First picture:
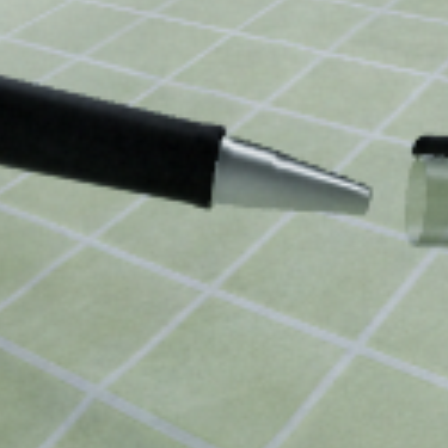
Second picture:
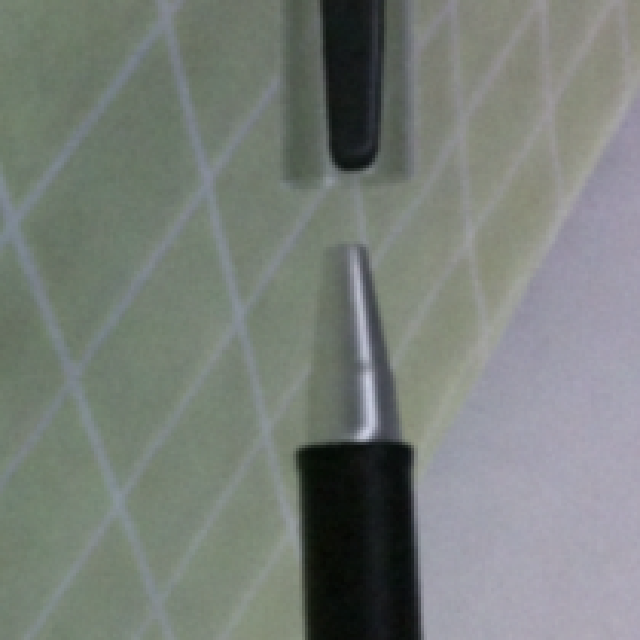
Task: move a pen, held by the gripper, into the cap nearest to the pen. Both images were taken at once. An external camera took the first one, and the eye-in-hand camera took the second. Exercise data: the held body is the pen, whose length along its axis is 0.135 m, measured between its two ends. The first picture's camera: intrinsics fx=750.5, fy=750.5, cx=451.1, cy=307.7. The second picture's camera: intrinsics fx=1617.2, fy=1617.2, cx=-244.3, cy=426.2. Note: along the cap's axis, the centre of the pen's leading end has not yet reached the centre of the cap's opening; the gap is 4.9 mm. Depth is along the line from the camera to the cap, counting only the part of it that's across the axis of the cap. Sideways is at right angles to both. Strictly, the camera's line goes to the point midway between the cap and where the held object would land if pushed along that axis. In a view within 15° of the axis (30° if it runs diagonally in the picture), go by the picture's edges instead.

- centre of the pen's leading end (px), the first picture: (369, 201)
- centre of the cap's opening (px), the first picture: (415, 201)
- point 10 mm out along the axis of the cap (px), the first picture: (320, 194)
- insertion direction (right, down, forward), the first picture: [0.96, 0.03, 0.28]
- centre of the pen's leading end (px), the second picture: (343, 247)
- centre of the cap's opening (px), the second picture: (347, 181)
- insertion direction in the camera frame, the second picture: [-0.02, -1.00, -0.03]
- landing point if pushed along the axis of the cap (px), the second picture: (343, 182)
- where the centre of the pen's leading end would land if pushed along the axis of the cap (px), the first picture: (414, 204)
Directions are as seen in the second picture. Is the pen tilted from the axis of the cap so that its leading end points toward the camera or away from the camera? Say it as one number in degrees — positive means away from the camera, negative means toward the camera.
9
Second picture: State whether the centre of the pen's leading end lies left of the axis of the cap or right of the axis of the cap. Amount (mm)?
left, 0.3 mm
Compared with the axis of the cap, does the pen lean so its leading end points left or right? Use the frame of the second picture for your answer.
left
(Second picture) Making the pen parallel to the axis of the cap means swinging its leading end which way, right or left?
right
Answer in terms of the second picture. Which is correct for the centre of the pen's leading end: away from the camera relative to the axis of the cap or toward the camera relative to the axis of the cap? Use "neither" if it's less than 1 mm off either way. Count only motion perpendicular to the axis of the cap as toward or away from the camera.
neither
